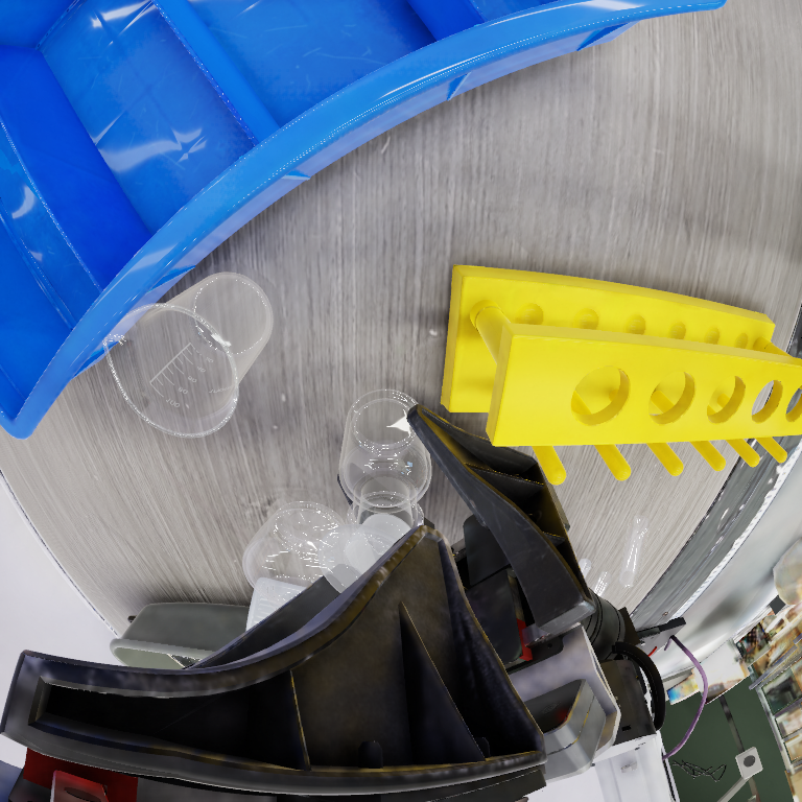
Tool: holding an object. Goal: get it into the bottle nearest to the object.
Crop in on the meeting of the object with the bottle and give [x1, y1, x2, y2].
[280, 450, 460, 630]
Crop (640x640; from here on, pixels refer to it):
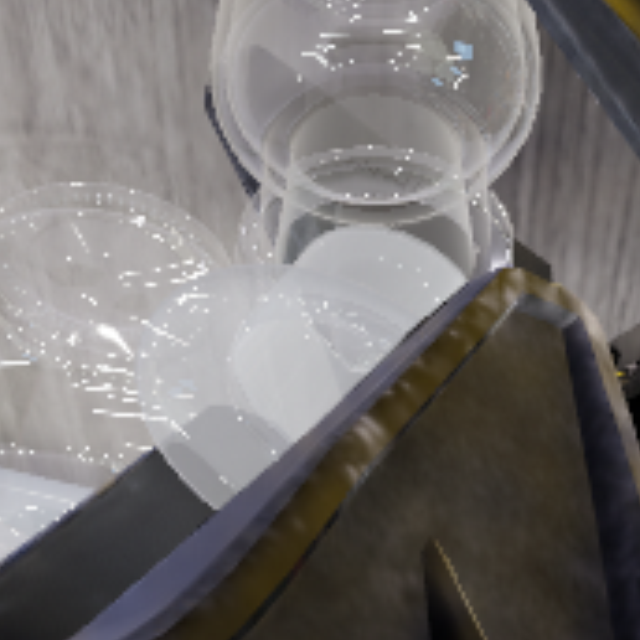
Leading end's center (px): [386, 305]
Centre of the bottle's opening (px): [374, 267]
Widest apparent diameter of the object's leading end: 198 px
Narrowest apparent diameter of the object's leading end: 142 px
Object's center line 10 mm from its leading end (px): [353, 362]
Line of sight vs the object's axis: 43 deg
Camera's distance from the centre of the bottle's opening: 16.9 cm
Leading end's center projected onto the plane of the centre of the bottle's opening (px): [386, 223]
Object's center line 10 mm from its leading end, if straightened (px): [387, 378]

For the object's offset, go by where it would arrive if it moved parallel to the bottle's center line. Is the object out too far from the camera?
No

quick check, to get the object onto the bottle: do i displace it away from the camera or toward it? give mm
away from the camera, 7.6 mm

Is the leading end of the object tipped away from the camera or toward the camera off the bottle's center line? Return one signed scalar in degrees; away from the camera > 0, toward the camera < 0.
11

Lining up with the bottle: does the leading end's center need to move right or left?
Left

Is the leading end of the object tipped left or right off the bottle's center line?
Right

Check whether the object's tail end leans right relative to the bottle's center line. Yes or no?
No
